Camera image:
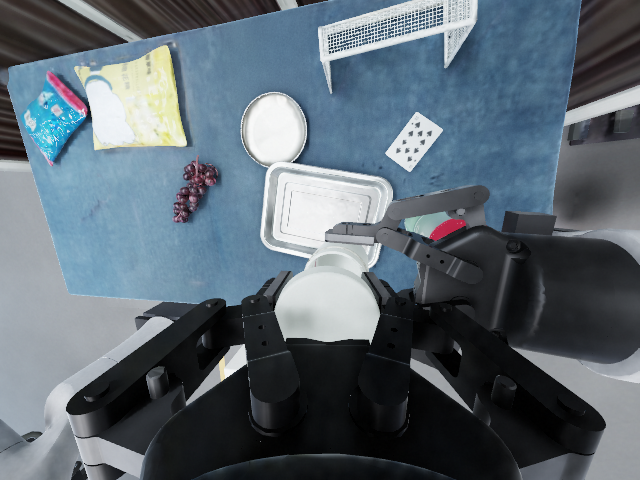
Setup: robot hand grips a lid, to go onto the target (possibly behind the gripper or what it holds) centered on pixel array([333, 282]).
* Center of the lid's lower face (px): (326, 312)
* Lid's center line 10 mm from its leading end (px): (326, 323)
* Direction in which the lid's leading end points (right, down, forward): [0.03, -0.23, 0.97]
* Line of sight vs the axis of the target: 24.9°
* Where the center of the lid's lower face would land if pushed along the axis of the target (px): (337, 283)
